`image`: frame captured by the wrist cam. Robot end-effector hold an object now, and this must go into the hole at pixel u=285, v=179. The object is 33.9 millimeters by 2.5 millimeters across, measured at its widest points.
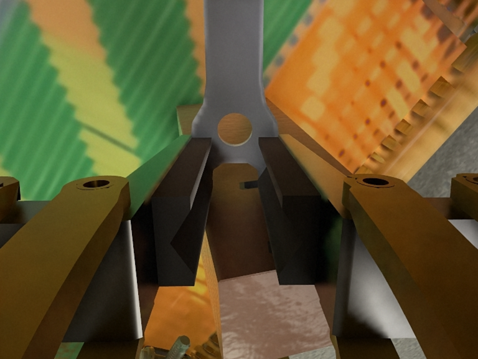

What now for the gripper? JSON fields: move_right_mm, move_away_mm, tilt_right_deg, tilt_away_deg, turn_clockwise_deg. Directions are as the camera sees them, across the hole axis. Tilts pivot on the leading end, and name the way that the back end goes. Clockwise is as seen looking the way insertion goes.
{"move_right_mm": 21.1, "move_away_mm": 6.3, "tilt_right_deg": -1, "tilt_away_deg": -1, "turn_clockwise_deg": -13}
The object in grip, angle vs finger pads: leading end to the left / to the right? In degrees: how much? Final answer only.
0°
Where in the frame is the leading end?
(235, 185)
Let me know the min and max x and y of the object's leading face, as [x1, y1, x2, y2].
[201, 183, 270, 186]
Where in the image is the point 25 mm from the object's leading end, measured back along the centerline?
(234, 127)
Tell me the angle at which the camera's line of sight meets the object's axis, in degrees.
61
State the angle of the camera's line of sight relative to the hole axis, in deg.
61
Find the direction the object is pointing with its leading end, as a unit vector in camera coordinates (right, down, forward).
[0.00, 0.88, 0.48]
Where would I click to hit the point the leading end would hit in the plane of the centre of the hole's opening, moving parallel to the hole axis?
(235, 186)
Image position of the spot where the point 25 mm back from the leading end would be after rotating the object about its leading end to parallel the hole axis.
(233, 128)
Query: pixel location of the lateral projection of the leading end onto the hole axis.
(285, 178)
